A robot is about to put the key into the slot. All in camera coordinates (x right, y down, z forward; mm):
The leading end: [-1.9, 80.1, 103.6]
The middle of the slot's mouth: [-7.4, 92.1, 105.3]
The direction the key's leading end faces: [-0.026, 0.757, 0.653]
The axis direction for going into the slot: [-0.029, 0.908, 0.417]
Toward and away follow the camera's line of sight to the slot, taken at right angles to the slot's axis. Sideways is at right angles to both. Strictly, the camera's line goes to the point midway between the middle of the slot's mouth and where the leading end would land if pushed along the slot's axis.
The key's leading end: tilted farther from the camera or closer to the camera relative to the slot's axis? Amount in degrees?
Farther, 16°
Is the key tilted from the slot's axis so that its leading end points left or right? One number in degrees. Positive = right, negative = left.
0
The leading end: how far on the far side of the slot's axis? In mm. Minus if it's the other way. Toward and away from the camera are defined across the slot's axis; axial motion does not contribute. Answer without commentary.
3
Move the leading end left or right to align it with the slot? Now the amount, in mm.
Left, 5 mm
